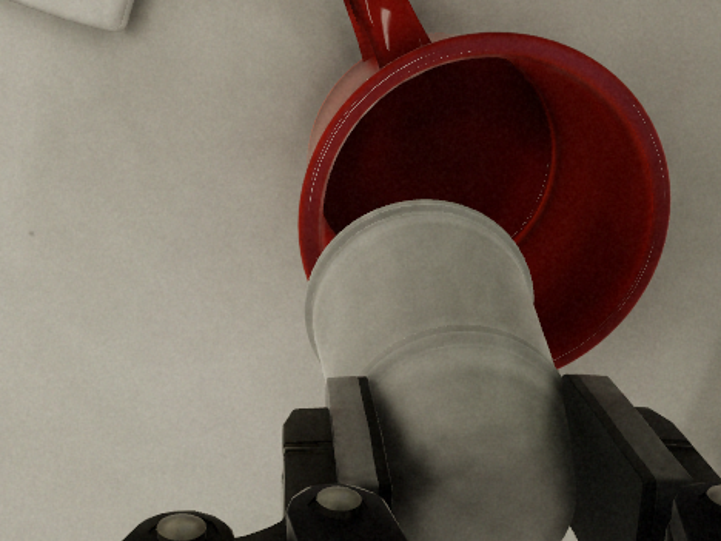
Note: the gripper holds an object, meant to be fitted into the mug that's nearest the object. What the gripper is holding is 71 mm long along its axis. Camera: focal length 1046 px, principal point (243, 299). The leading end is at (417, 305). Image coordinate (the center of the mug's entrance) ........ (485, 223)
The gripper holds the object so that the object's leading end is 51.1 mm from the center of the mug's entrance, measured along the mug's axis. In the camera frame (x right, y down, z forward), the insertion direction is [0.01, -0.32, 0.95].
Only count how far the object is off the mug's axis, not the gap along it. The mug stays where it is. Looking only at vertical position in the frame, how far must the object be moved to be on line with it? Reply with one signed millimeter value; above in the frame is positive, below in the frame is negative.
+3.9 mm
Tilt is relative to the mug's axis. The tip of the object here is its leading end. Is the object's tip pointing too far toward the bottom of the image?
No
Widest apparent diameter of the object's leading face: 229 px
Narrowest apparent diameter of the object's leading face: 201 px
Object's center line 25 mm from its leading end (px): (436, 364)
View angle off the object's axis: 27°
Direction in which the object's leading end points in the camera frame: [0.01, -0.42, 0.91]
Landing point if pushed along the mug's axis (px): (387, 238)
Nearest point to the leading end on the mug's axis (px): (538, 287)
